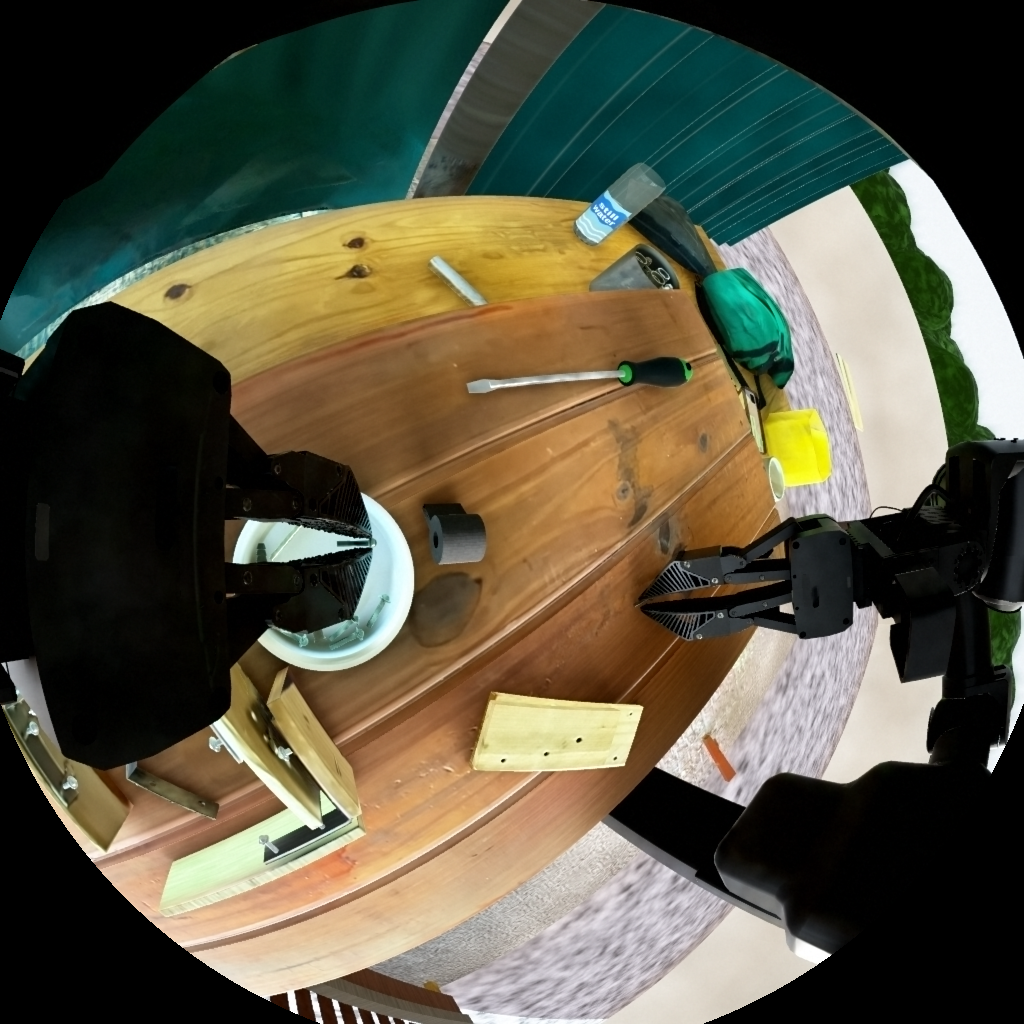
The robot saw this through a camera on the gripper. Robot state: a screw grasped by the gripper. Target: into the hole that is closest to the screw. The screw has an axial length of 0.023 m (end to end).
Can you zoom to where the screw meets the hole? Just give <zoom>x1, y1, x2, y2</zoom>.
<zoom>320, 490, 480, 650</zoom>
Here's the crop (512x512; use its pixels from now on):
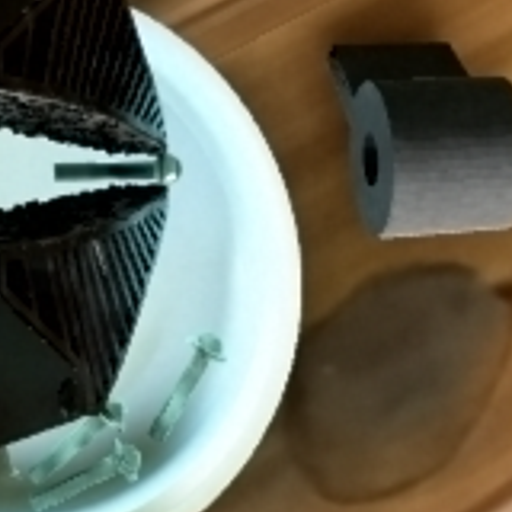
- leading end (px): [182, 168]
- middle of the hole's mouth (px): [370, 159]
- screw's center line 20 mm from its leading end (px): [69, 172]
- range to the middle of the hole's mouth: 20.9 cm
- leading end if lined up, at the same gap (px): [188, 167]
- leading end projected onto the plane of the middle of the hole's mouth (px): [357, 160]

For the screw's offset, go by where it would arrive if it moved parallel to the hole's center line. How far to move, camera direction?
8 mm toward the camera.

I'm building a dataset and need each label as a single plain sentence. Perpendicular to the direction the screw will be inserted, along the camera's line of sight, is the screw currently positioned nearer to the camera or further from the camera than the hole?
It is positioned further from the camera.

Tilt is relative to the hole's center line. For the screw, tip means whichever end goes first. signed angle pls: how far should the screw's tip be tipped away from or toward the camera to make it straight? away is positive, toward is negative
+12.7°

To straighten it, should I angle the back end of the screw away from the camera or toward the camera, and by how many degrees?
Toward the camera, 12.7 degrees
